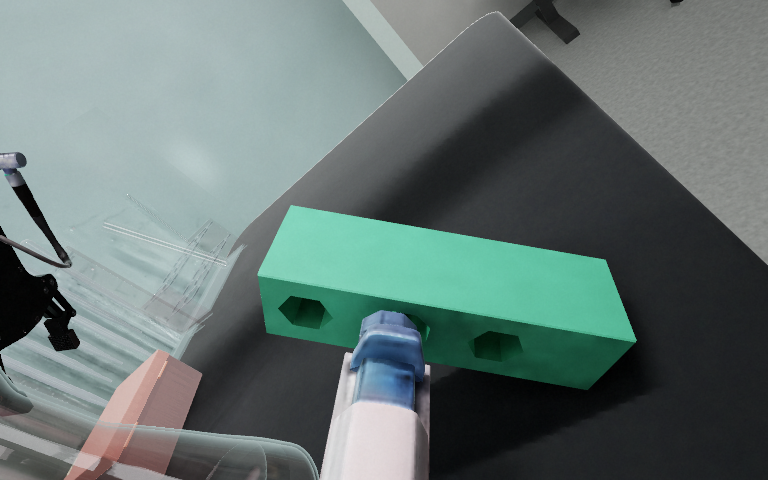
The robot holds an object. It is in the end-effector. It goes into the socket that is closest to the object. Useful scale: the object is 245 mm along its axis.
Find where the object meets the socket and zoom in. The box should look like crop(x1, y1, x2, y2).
crop(230, 220, 490, 480)
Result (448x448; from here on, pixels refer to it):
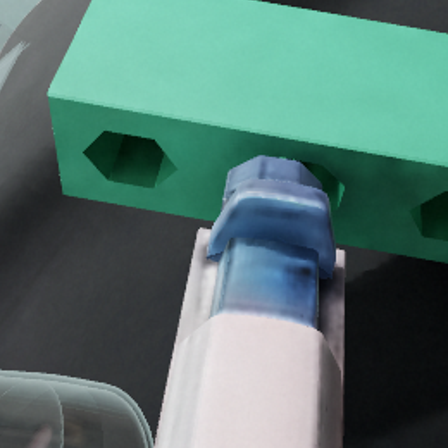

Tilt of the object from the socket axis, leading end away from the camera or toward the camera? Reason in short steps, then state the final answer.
Leading end at [273, 188]
30 mm back along its center line: [257, 343]
If it were straight, that would be at [249, 353]
The difference has a component of 9.4 px toward the camera
At about 2.77 px/mm, that's 9.4 / 2.77 = 3.4 mm
Its tail end leans asin(3.4 / 30) = 7° that way, so its leading end points away from the camera
Answer: Away

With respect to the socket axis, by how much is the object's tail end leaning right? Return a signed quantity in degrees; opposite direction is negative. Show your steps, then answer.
Leading end at [273, 188]
30 mm back along its center line: [257, 343]
If it were straight, that would be at [249, 353]
The difference has a component of 6.1 px right
At about 6.66 px/mm, that's 6.1 / 6.66 = 0.9 mm
Its tail end leans asin(0.9 / 30) = 2° that way, so its leading end points left
Answer: +2

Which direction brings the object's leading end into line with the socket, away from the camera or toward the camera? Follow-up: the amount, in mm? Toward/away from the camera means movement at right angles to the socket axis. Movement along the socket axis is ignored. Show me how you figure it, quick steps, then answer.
Leading end at [273, 188], socket at [293, 189]
Gap along the axis ≈ 4.7 mm
Pushed straight in, it lands at [276, 167]
Its miss has a component of 19.5 px toward the camera
Scale that way ≈ 3.07 px/mm
Offset = 19.5 / 3.07 = 6.4 mm
Answer: Away, 6.4 mm

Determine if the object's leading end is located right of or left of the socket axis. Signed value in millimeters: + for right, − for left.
-3.7
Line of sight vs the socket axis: 56°
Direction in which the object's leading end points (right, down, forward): [0.09, -0.59, 0.80]
